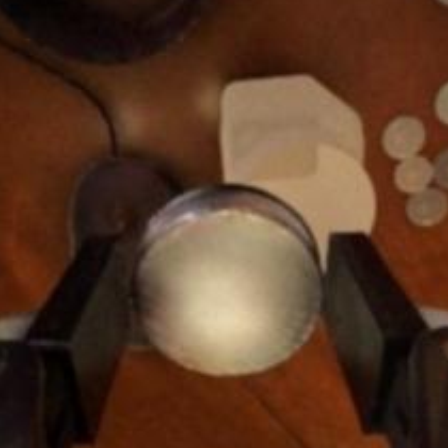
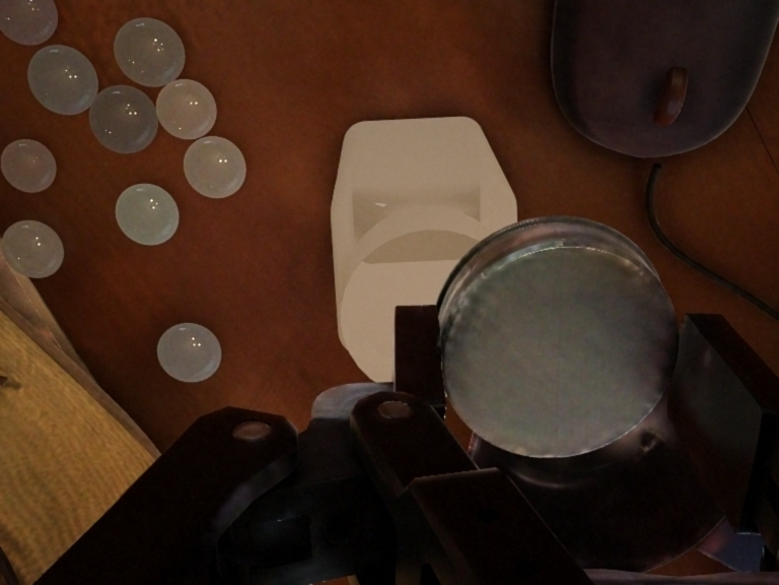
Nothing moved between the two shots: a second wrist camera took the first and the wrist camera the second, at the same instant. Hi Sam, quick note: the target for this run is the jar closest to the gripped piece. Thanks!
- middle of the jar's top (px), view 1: [304, 216]
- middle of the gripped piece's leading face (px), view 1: [227, 273]
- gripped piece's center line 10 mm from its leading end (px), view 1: [227, 295]
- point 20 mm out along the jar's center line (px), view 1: [317, 249]
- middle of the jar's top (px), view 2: [431, 317]
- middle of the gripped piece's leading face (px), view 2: [548, 328]
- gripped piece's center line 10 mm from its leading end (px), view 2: [558, 352]
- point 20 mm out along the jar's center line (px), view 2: [437, 361]
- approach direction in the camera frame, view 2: [-0.02, -0.39, 0.92]
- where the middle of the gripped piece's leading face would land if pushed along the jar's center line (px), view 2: [532, 289]
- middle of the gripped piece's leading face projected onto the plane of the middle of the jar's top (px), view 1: [228, 240]
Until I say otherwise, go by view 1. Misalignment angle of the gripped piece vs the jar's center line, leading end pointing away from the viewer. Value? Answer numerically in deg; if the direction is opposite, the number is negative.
1
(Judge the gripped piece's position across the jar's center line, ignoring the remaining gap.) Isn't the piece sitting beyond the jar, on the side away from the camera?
Yes
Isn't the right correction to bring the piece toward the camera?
Yes
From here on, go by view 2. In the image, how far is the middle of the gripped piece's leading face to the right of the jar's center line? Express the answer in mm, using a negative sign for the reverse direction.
21
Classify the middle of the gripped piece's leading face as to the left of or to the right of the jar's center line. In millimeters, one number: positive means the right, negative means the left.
21
